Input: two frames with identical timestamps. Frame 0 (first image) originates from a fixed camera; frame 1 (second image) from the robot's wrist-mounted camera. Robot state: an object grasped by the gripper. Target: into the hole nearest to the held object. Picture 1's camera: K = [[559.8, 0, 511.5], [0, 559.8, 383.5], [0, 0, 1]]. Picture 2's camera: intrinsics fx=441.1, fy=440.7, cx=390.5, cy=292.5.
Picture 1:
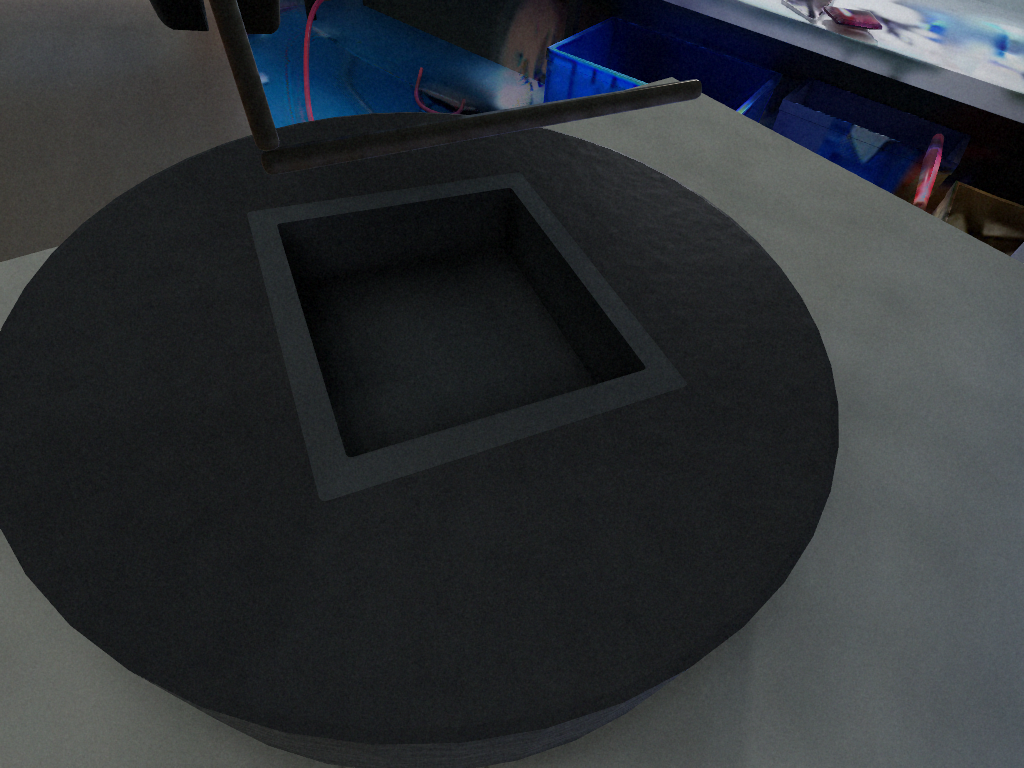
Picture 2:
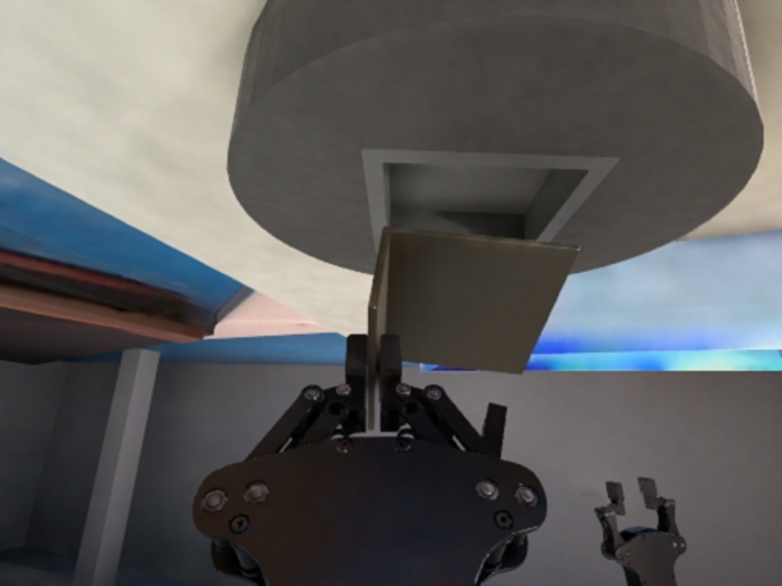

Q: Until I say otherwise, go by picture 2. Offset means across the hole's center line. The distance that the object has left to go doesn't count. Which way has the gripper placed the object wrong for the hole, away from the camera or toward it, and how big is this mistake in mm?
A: Toward the camera, 1 mm.

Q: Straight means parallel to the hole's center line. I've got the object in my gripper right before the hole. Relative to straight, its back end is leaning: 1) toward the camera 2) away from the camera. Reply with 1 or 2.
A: 1

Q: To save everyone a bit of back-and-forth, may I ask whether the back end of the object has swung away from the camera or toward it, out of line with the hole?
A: Toward

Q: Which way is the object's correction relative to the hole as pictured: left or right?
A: Right

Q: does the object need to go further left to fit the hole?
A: no

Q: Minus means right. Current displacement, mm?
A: 2 mm
